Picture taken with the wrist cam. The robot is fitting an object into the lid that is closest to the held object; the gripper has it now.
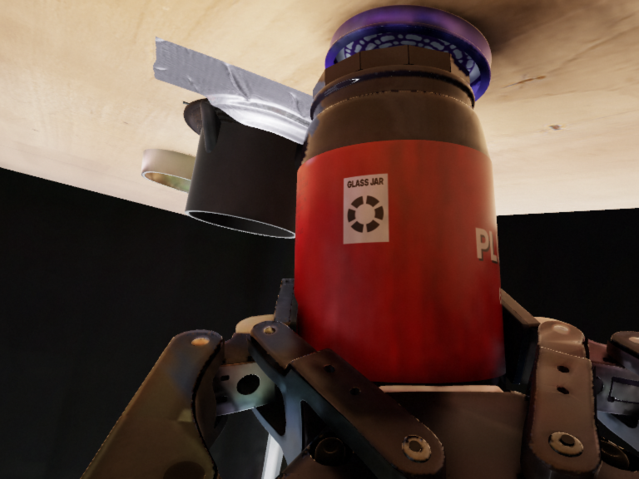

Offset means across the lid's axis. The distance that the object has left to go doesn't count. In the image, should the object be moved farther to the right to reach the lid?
Yes
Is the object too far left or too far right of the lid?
left
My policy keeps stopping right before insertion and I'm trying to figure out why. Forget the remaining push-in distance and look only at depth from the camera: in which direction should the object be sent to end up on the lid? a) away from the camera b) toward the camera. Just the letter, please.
a
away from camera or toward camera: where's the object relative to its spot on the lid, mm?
toward camera, 7.2 mm
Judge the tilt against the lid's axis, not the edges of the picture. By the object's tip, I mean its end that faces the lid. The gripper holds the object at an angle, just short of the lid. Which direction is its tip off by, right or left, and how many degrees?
Left, 10 degrees
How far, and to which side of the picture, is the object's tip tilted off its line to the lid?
10° to the left
